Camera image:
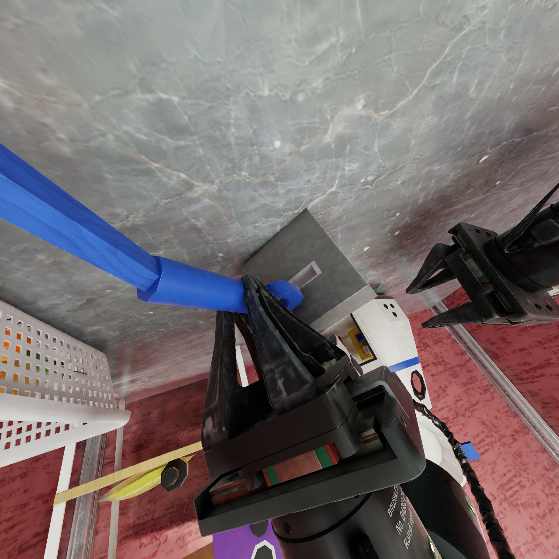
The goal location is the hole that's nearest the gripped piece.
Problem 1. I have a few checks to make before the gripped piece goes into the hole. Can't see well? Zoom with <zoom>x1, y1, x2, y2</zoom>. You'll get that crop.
<zoom>130, 150, 390, 410</zoom>
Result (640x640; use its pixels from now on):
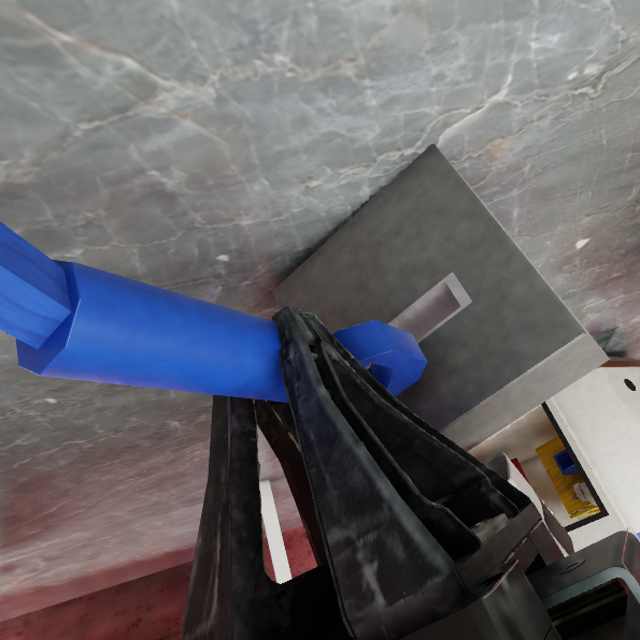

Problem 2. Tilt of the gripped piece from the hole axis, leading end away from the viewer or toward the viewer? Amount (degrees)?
away, 6 degrees

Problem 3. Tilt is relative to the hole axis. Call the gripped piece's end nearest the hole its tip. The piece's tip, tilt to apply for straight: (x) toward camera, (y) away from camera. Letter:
x

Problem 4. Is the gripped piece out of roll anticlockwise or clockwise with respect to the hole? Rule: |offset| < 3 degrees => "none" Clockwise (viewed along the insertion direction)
none

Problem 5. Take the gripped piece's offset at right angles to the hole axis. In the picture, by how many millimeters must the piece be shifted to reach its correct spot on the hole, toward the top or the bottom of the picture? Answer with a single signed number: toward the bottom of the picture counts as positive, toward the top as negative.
-22.6 mm

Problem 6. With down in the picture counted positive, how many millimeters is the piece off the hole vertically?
22.6 mm

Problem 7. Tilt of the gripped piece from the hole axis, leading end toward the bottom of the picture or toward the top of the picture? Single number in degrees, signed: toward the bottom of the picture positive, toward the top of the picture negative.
-4

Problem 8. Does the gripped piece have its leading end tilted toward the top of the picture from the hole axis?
yes
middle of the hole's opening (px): (409, 328)
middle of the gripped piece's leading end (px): (386, 384)
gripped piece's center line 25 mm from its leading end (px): (348, 376)
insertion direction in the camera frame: [0.58, 0.30, 0.76]
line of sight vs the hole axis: 36 degrees
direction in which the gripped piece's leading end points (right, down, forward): [0.53, 0.21, 0.82]
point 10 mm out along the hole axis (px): (394, 320)
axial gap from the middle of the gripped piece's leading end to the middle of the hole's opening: 5.5 mm
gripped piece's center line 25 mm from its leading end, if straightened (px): (344, 368)
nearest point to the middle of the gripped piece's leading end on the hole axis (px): (401, 323)
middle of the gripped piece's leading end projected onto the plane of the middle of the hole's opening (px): (394, 387)
